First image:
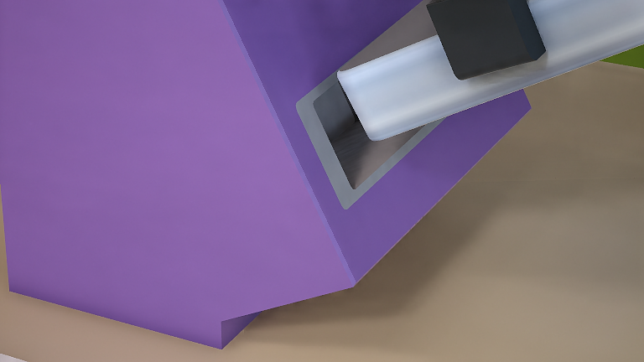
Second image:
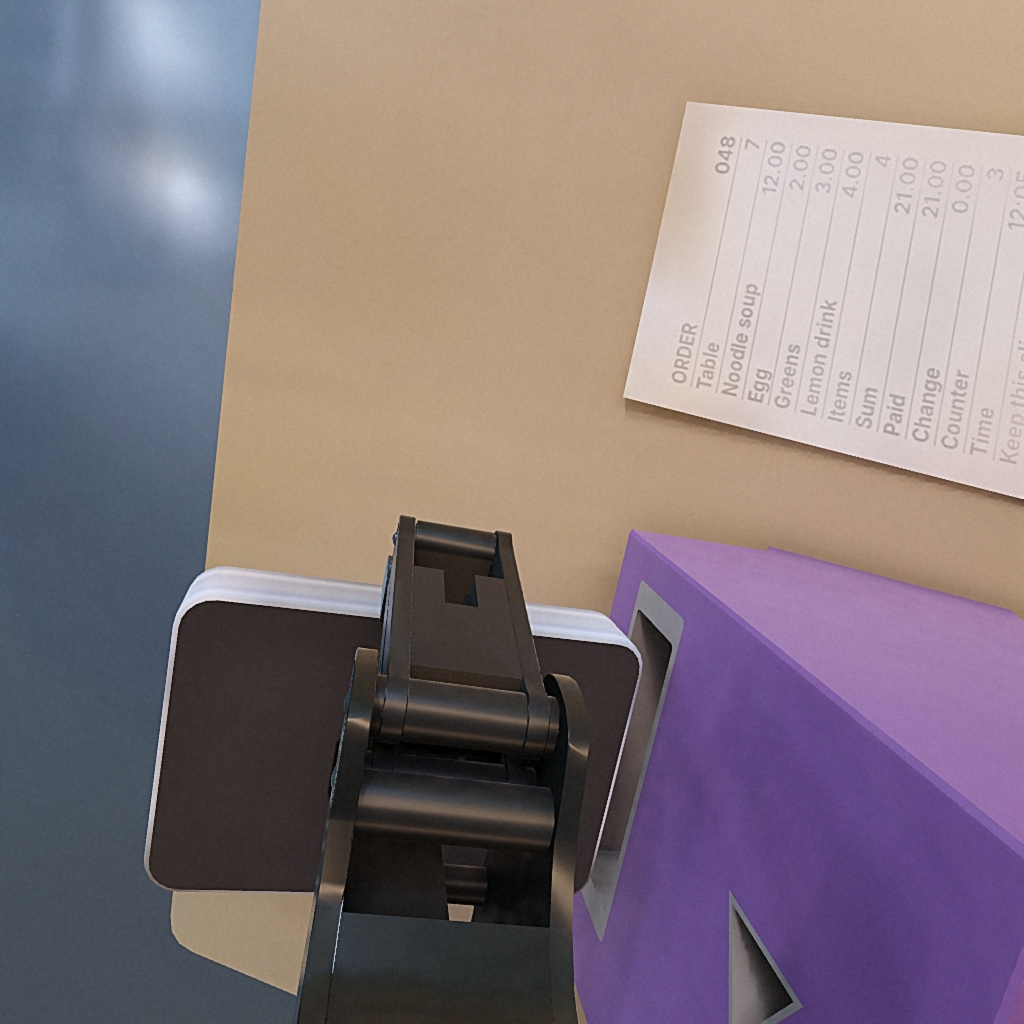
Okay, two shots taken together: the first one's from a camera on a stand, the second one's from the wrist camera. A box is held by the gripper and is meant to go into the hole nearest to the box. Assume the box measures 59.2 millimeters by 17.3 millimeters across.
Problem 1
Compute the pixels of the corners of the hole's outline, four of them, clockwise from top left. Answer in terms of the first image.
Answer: (311, 102), (431, 4), (468, 85), (353, 191)

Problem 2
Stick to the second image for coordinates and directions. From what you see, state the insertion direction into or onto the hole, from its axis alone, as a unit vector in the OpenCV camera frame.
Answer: [0.96, 0.15, 0.21]

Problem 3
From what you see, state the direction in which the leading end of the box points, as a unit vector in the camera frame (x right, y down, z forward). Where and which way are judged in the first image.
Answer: [-0.77, 0.28, 0.58]

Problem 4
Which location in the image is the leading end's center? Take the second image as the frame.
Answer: (604, 755)

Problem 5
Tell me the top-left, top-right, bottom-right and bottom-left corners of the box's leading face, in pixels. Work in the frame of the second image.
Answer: (618, 623), (648, 655), (589, 891), (566, 840)

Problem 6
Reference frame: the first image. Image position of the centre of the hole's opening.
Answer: (394, 93)

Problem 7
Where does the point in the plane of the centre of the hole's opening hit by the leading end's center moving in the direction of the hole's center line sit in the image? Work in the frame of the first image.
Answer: (375, 72)

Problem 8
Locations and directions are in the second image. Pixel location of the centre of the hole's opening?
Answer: (621, 756)

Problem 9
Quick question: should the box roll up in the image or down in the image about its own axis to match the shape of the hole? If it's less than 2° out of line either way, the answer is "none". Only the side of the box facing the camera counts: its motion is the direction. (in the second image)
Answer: none

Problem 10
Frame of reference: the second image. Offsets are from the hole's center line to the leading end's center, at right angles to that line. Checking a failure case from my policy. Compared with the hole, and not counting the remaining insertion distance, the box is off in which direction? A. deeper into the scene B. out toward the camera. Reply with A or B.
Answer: B

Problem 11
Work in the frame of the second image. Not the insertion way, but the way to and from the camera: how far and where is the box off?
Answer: 8 mm too close to the camera

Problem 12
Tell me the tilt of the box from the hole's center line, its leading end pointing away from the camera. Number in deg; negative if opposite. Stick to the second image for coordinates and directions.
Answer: 2.5

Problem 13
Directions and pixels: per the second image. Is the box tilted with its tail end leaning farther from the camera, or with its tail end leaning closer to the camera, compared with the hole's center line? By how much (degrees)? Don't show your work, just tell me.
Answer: closer, 2.5°

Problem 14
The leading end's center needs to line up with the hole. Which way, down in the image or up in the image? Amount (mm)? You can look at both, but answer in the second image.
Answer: 0 mm

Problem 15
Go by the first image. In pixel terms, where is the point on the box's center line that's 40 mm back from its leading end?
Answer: (544, 8)

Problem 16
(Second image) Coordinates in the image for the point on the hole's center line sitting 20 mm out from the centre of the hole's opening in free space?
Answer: (537, 748)

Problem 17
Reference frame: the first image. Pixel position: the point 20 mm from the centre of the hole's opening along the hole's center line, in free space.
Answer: (464, 71)

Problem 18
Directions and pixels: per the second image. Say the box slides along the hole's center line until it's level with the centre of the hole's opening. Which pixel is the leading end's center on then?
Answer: (635, 758)

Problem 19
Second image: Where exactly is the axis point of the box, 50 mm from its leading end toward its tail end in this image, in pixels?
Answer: (372, 738)

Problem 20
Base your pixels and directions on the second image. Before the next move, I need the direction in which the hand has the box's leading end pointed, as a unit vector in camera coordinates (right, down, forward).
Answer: [0.95, 0.15, 0.26]

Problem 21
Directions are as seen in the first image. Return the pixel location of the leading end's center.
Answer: (400, 64)

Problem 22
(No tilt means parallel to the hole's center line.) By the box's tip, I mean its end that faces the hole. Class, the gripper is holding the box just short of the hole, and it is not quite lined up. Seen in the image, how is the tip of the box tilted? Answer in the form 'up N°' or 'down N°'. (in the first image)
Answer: down 2.6°

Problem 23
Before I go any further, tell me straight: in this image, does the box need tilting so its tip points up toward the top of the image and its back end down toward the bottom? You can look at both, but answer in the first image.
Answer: Yes
